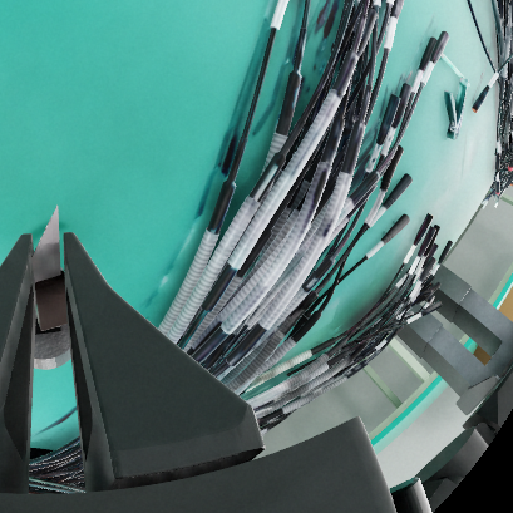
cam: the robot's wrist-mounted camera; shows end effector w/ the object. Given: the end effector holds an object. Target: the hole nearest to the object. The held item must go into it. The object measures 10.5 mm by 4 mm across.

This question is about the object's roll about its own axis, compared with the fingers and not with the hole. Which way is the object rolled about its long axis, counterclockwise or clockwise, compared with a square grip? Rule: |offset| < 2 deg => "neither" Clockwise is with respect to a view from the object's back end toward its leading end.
Counterclockwise

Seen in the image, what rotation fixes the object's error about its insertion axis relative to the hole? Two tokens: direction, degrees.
clockwise 11

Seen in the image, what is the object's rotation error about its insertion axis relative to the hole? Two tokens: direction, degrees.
anticlockwise 11

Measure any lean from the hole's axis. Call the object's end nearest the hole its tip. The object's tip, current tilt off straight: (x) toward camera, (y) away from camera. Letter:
x

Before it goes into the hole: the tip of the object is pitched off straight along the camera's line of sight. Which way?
Toward the lens

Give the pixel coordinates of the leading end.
(53, 324)

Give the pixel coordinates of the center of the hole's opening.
(43, 325)

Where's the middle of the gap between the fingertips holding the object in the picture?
(48, 248)

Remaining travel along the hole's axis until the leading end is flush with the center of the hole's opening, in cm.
0.1 cm

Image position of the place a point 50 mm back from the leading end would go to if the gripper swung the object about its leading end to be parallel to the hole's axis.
(46, 256)

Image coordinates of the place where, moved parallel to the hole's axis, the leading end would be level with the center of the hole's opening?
(53, 325)

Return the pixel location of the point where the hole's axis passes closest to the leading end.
(43, 324)

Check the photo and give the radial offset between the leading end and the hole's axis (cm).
0.4 cm
